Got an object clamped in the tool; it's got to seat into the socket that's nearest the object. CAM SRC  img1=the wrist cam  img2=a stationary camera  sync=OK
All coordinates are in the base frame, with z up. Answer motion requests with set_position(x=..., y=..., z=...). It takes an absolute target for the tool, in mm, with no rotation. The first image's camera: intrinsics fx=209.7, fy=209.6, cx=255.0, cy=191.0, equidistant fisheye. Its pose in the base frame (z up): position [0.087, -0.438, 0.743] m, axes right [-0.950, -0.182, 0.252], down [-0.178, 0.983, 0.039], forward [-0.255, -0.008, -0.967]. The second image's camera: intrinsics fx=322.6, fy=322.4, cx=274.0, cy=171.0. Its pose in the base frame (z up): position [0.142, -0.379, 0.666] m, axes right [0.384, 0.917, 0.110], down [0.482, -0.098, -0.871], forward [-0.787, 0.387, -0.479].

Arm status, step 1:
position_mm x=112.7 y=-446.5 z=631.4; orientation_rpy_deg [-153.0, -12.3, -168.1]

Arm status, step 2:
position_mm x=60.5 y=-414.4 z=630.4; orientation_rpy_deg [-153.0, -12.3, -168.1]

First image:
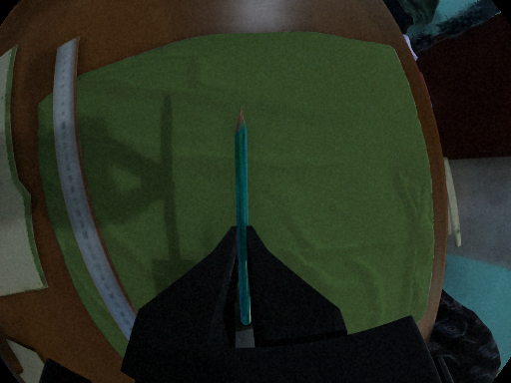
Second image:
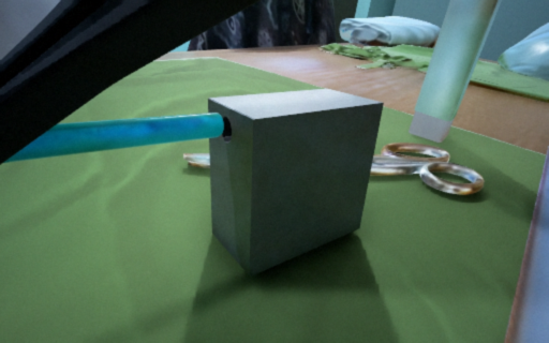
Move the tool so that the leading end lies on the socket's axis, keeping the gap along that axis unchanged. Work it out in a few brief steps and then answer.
Now at x=60.5 y=-414.4 z=630.4
Move by x=-0.7 y=-0.2 z=-2.5
x: 60.5 - 0.7 = 59.8
y: -414.4 - 0.2 = -414.6
z: 630.4 - 2.5 = 627.9
Final answer: set_position(x=59.8, y=-414.6, z=627.9)
